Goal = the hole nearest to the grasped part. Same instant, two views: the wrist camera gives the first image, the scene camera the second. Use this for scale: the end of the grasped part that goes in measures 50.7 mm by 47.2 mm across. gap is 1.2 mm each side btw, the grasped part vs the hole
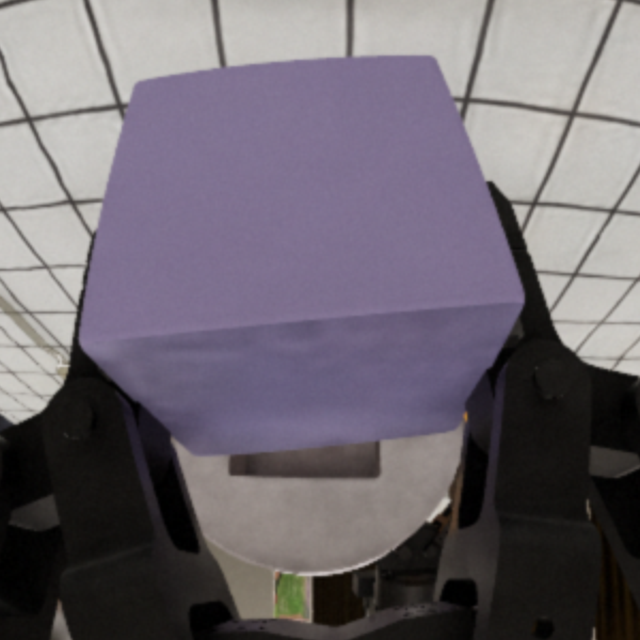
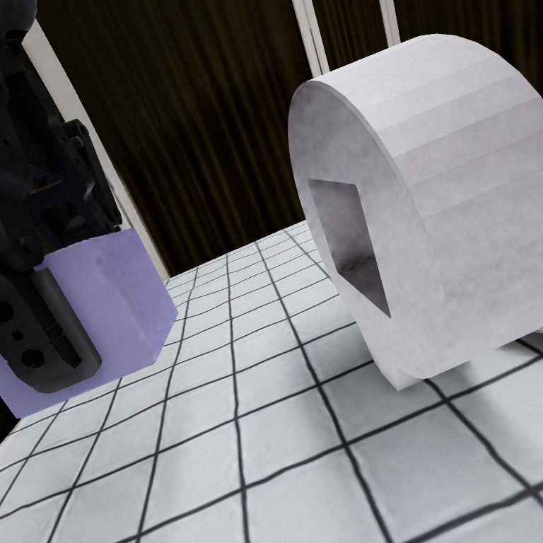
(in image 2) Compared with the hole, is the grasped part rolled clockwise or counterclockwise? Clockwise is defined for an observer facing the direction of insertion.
counterclockwise
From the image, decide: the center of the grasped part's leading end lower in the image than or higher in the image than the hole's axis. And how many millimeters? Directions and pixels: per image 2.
14.7 mm higher
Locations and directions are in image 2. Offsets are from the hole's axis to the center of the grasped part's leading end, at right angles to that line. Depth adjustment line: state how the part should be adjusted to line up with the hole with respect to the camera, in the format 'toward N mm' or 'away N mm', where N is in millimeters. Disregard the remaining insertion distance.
toward 3.5 mm
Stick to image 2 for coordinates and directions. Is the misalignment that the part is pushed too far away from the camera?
Yes
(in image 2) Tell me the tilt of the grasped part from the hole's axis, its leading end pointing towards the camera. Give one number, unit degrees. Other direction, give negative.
0
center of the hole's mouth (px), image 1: [305, 410]
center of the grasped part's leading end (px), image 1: [314, 338]
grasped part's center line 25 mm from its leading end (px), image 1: [306, 267]
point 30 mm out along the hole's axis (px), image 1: [299, 377]
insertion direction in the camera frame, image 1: [-0.03, 0.45, 0.89]
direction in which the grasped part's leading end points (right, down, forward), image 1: [-0.03, 0.46, 0.89]
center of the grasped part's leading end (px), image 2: [144, 284]
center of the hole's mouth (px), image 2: [343, 240]
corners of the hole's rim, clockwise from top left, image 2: [306, 178], [356, 184], [391, 319], [336, 271]
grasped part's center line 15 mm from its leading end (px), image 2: [110, 299]
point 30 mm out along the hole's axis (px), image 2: [275, 269]
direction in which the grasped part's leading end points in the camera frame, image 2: [0.92, -0.39, 0.03]
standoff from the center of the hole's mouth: 81.3 mm
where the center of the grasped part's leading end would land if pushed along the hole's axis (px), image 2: [328, 207]
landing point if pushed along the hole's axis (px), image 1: [326, 445]
